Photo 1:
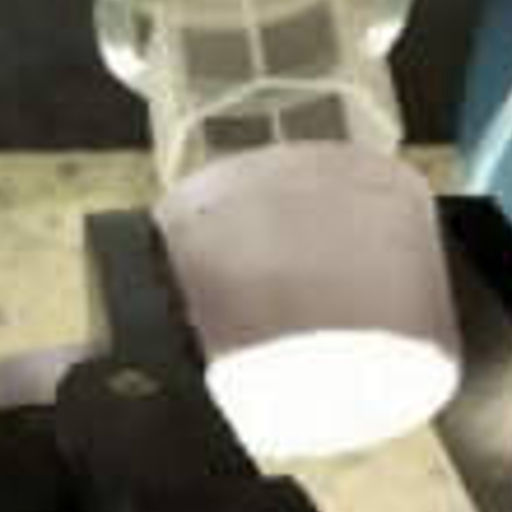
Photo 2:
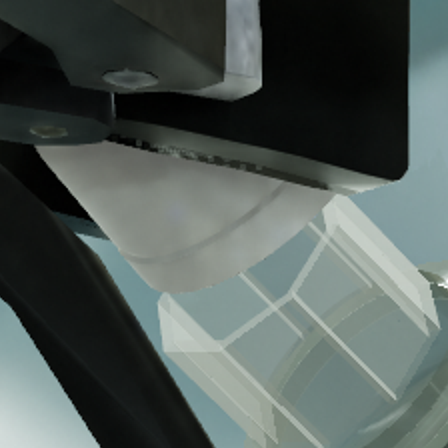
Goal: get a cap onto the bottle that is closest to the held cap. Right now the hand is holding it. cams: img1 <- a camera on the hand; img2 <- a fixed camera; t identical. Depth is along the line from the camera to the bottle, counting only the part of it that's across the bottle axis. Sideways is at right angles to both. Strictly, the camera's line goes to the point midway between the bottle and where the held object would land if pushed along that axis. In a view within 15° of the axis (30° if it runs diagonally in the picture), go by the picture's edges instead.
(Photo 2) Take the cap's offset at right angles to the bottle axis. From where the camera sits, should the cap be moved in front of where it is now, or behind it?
in front
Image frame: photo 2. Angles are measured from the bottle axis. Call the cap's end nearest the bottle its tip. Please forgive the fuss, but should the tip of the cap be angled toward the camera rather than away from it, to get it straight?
No
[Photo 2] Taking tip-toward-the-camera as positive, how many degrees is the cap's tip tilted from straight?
3 degrees
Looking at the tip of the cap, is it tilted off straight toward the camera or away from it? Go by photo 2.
Toward
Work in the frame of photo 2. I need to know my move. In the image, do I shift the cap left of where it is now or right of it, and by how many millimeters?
Left of it, 6.0 mm
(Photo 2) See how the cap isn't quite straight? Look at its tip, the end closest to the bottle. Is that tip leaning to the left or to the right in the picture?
Left
